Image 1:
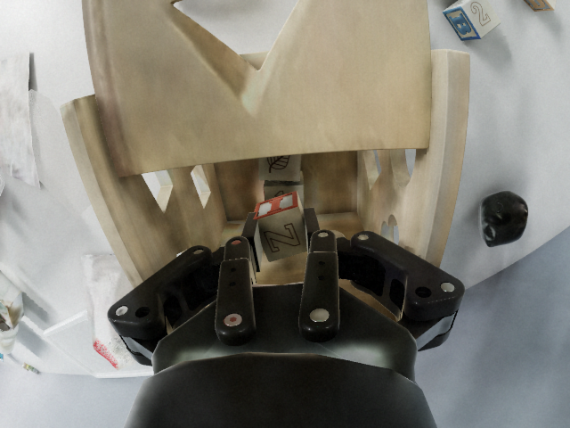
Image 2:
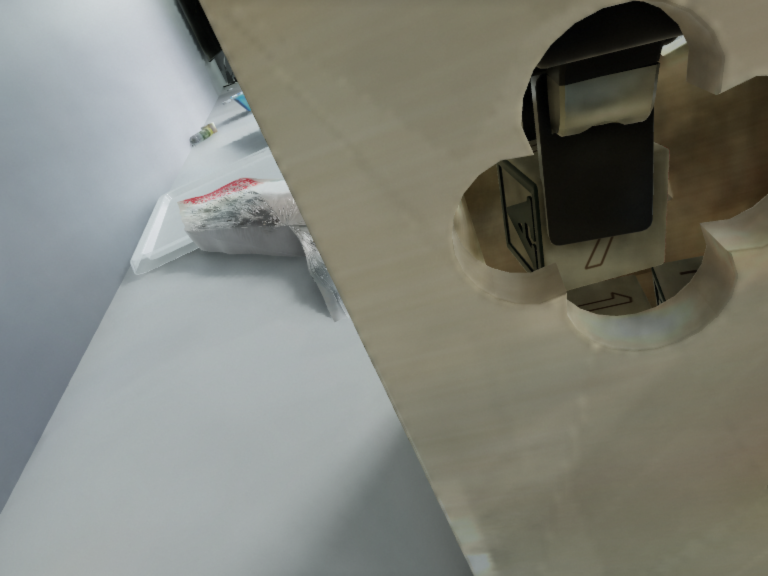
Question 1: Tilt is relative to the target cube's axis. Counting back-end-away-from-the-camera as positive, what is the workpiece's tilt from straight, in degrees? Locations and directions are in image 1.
-8 degrees
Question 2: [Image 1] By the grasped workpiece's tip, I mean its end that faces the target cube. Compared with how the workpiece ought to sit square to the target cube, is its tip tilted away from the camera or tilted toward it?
Away from the camera
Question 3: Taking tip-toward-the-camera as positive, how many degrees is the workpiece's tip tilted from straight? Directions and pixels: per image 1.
-8 degrees
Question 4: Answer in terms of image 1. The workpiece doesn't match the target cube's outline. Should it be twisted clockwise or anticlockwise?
clockwise
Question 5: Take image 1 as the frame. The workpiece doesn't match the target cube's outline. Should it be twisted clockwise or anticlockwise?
clockwise
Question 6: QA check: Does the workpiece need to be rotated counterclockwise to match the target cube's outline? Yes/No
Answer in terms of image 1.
No
